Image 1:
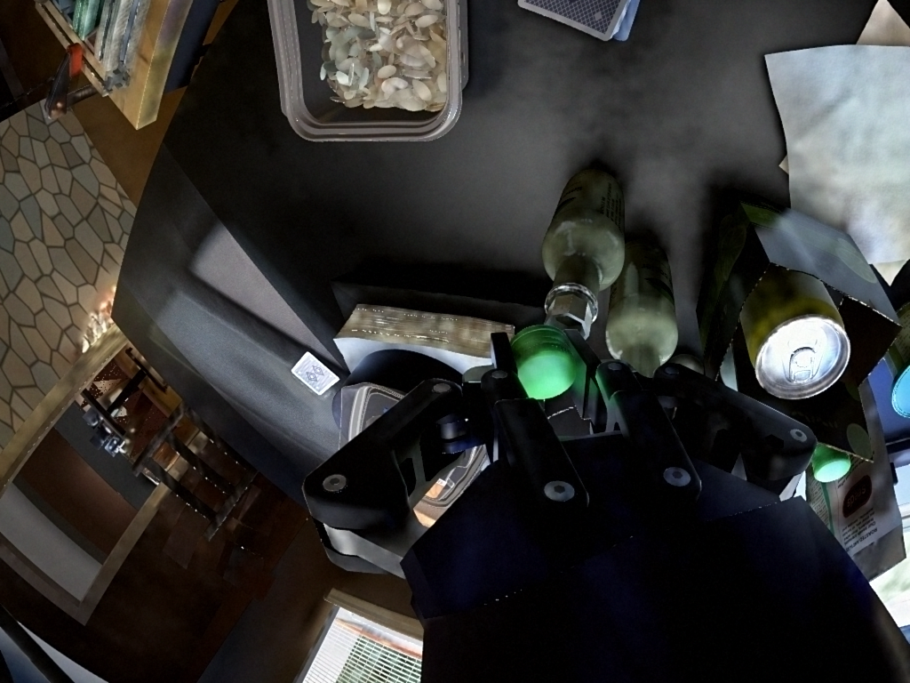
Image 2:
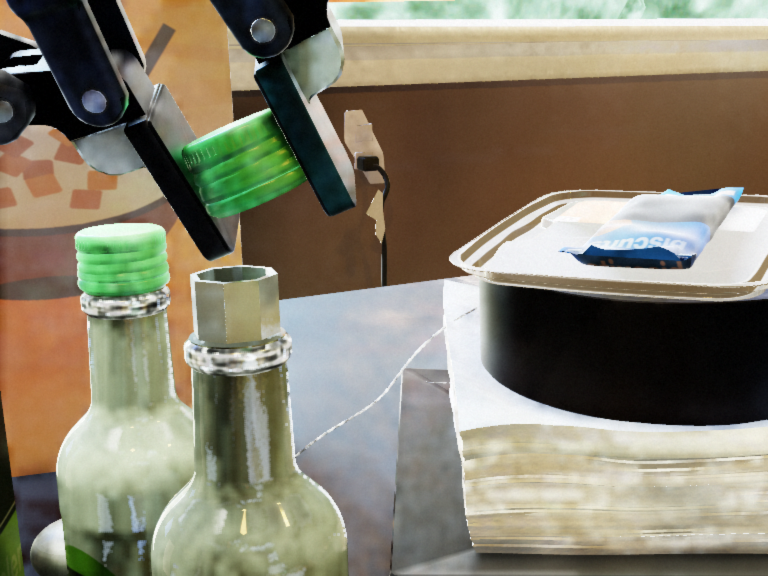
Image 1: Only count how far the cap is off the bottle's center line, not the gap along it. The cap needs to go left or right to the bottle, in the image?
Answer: Right
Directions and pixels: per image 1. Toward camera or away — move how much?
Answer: 3.4 mm away from the camera.
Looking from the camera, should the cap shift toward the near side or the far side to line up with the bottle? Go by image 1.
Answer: Far side
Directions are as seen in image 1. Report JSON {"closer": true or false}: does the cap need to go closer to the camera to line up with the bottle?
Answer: {"closer": false}
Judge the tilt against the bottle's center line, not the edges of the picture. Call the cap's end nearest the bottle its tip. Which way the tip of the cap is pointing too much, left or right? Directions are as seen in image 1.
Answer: It points too much to the left.
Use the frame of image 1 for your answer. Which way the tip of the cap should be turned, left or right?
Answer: It should be turned to the right.
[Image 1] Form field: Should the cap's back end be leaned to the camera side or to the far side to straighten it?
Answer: The back end should be leaned 6° to the far side.
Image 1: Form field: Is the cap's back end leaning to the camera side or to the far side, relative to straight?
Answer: The back end leans 6° to the camera side.
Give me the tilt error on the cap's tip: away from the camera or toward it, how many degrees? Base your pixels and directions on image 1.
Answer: Away from the camera, 6°
